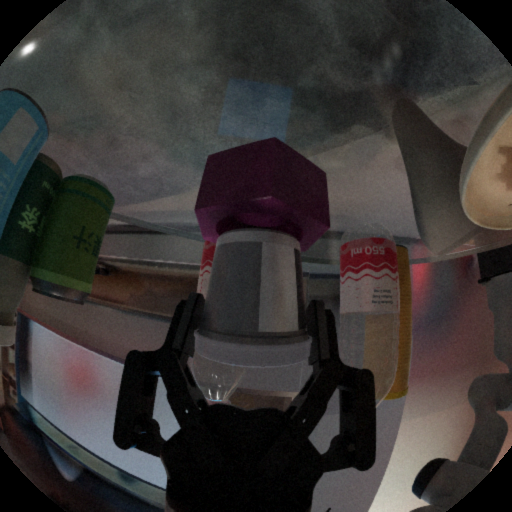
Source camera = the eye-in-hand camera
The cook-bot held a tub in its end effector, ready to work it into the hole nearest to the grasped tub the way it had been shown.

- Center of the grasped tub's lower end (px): (258, 241)
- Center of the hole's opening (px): (259, 234)
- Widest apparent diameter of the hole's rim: 88 px
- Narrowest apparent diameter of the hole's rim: 35 px
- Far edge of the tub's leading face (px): (257, 250)
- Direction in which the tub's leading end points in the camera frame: [0.06, -0.98, 0.21]
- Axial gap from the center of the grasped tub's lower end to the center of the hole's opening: 9.7 mm
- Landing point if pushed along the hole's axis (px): (259, 227)
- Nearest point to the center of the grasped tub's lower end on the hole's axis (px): (258, 247)
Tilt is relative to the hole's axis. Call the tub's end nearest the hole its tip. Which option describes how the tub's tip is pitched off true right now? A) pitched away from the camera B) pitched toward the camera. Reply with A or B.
B
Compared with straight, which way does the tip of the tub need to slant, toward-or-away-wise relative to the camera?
Away from the camera
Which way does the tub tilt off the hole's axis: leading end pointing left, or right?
Left
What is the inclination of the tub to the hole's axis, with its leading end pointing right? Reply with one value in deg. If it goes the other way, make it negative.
-2
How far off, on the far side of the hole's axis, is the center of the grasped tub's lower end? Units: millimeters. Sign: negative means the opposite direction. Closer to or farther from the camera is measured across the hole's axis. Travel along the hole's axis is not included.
-11.6
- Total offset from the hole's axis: 11.6 mm
